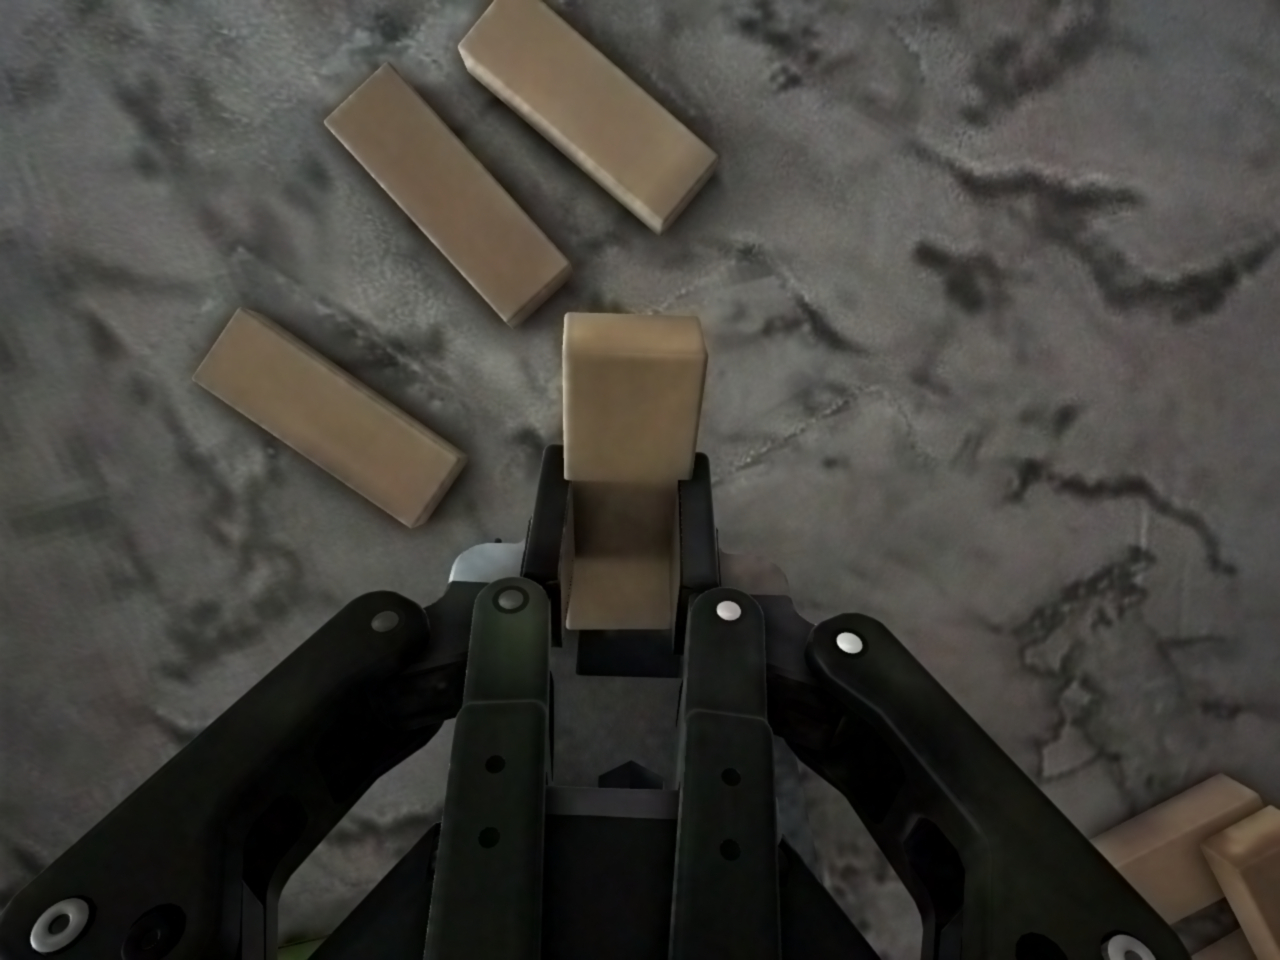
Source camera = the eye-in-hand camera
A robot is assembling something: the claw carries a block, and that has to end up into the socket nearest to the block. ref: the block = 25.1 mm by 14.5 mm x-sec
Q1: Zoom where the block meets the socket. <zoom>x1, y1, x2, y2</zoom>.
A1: <zoom>370, 140, 1010, 780</zoom>
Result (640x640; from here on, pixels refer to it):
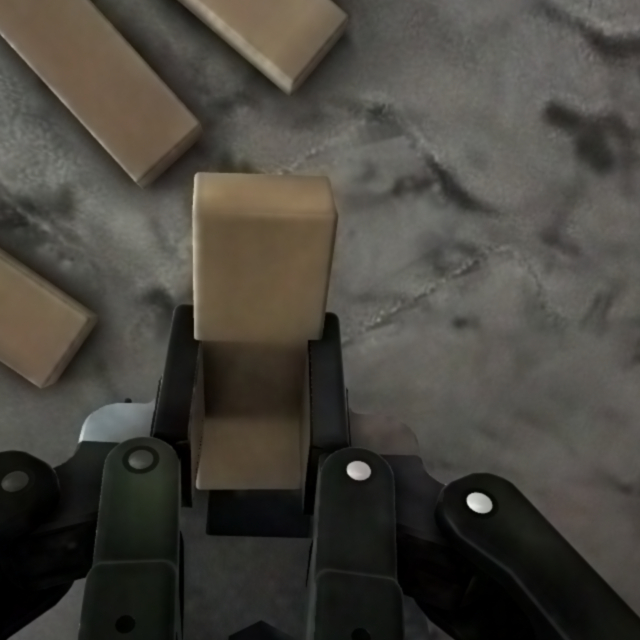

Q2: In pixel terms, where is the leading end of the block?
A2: (248,467)

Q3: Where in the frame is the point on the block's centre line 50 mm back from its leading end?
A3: (258,304)

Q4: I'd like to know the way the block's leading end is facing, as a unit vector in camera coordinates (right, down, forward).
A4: [-0.06, 0.76, 0.65]

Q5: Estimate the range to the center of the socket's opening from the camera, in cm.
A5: 18.1 cm

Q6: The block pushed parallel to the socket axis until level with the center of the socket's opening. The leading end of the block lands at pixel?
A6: (247,489)

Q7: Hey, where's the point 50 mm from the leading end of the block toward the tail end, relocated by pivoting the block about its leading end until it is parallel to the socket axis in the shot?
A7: (257,290)

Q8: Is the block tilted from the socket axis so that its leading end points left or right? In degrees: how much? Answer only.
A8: 0°

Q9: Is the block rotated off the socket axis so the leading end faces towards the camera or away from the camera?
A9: away

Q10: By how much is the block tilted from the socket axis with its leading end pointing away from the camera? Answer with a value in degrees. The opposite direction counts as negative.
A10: 6

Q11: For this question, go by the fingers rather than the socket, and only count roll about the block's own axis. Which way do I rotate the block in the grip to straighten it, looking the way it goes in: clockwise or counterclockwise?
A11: clockwise

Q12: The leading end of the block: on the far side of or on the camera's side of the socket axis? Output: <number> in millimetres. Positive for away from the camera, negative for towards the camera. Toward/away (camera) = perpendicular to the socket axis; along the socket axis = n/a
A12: 7.2

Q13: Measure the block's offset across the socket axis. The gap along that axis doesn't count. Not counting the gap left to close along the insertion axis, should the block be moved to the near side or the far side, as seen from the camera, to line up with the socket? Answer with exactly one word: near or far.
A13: near

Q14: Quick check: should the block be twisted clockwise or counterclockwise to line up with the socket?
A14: clockwise

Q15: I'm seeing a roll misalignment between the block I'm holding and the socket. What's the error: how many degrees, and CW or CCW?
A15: 3° CCW

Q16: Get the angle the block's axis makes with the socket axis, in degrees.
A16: 6°
